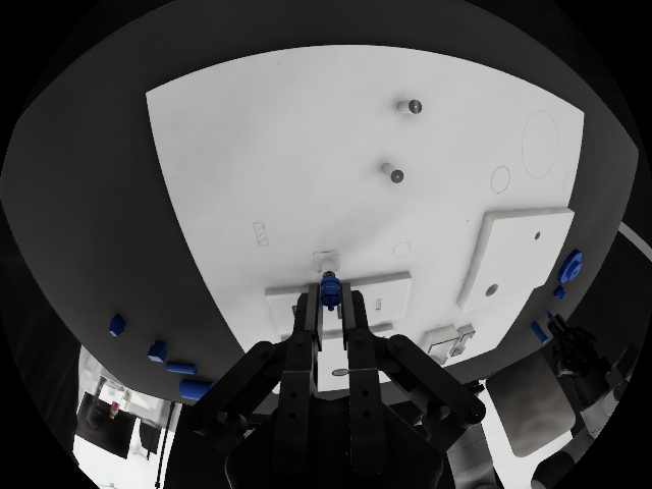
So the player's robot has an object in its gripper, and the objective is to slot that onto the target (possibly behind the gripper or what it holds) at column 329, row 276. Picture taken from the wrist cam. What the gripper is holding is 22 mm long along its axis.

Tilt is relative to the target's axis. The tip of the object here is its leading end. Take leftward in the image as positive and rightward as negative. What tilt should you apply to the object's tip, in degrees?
5°

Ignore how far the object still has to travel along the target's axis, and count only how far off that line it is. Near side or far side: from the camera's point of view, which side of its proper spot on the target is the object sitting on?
Far side
